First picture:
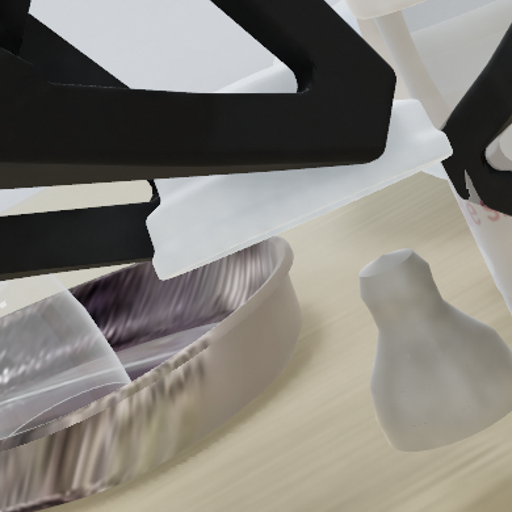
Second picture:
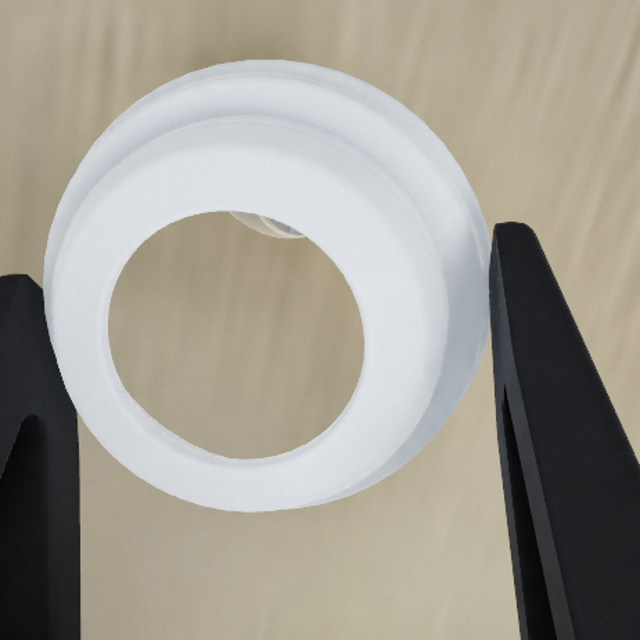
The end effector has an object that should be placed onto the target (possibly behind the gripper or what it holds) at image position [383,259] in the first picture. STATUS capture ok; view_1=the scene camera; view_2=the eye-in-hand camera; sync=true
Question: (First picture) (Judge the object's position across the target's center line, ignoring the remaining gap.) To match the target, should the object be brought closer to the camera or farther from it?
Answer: Closer

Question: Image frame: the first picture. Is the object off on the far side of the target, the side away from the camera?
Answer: Yes

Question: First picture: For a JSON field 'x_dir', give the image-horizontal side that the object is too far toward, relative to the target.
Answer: left

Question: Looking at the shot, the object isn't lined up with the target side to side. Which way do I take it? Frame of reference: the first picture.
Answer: Right

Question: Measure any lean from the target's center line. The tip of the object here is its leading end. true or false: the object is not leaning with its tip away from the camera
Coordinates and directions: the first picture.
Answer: true

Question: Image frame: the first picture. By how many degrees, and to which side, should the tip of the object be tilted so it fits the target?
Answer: 2° to the right
